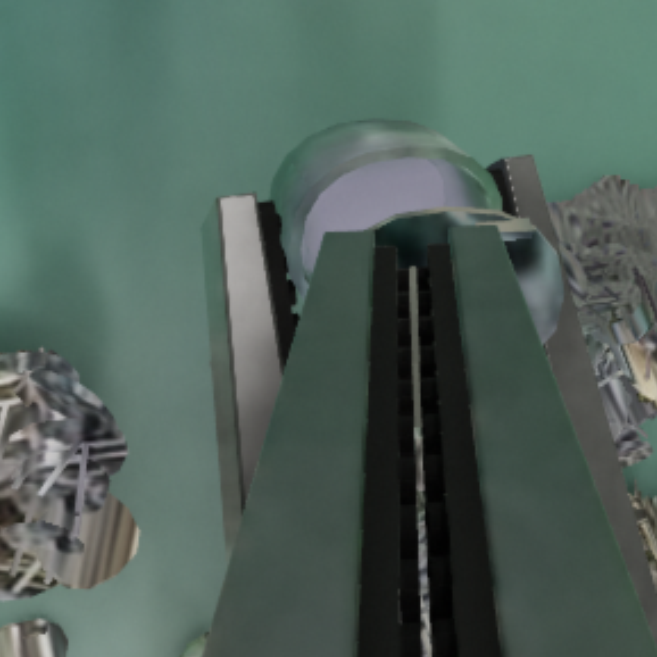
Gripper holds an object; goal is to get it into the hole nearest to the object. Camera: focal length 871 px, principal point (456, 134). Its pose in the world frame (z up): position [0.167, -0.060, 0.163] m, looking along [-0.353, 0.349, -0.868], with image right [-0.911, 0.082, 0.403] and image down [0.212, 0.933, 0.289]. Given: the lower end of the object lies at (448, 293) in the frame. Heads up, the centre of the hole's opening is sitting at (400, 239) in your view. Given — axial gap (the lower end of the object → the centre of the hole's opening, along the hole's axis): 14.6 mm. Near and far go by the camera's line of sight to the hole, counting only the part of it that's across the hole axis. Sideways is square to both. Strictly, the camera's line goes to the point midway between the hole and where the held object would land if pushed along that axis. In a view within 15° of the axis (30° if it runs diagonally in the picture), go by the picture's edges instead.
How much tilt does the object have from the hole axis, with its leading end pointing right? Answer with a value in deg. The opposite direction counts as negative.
17
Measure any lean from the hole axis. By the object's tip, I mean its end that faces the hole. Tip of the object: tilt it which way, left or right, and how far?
17° to the left
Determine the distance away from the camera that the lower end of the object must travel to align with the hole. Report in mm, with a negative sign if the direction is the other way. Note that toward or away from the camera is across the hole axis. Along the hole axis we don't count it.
0.1
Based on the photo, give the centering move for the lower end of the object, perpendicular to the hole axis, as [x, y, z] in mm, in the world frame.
[0.0, 0.1, 0.0]
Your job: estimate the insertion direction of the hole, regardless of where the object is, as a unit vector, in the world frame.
[0.00, 0.00, -1.00]
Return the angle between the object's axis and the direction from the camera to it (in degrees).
31 deg
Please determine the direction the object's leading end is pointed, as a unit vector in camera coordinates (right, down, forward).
[-0.07, -0.35, 0.94]
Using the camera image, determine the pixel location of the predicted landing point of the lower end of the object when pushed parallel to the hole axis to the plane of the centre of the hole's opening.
(400, 238)
